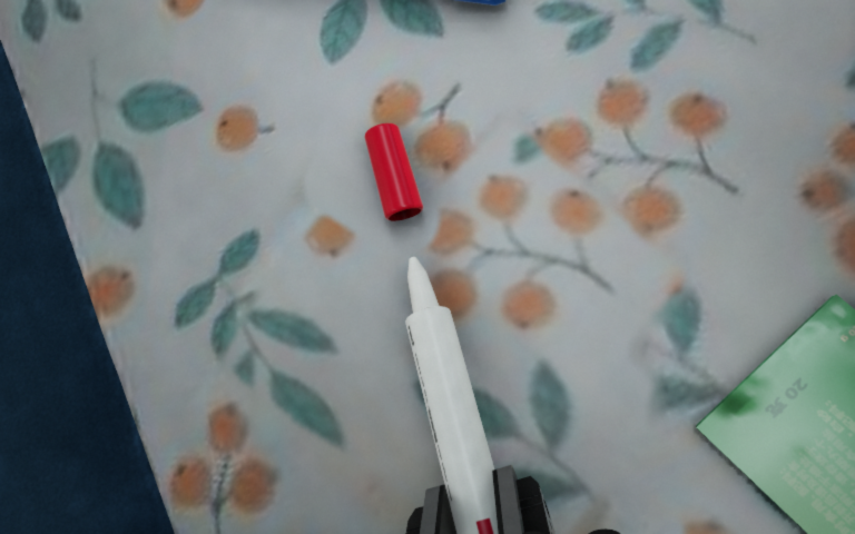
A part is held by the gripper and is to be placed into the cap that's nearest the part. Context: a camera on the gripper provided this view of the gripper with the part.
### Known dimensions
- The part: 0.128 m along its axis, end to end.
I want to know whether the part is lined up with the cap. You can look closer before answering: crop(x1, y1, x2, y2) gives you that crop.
crop(320, 170, 470, 320)
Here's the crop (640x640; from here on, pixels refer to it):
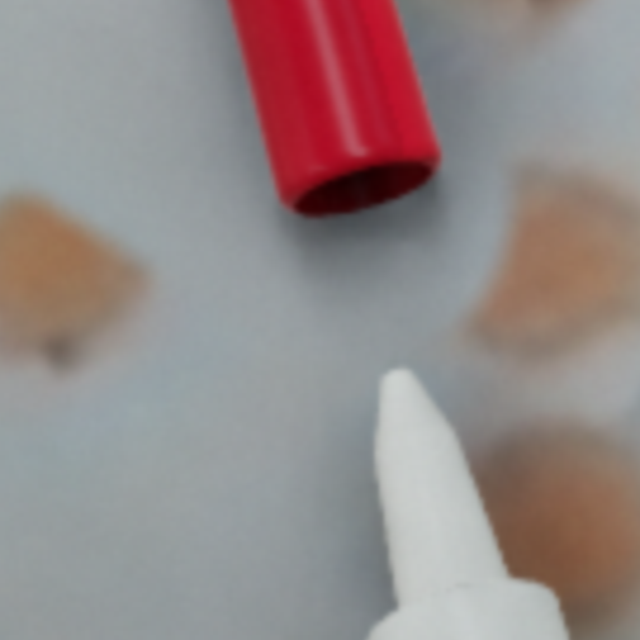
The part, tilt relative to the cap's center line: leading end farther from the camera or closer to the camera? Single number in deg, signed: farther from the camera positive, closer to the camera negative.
16
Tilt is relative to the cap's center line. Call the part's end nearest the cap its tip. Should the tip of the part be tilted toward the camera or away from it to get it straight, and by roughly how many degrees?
Toward the camera, 16°
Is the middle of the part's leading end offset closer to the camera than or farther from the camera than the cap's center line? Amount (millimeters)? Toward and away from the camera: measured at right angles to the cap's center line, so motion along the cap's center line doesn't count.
3 mm farther
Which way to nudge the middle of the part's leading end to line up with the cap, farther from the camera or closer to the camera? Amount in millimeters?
3 mm closer
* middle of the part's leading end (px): (396, 375)
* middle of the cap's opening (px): (363, 189)
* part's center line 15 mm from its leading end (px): (433, 514)
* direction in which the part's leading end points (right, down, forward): [-0.24, -0.87, 0.44]
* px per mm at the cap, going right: 10.4
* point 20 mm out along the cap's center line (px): (419, 386)
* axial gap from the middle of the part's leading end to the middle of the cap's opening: 18 mm
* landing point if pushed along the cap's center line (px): (347, 201)
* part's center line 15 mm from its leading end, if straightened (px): (439, 525)
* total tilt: 16°
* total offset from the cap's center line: 3 mm
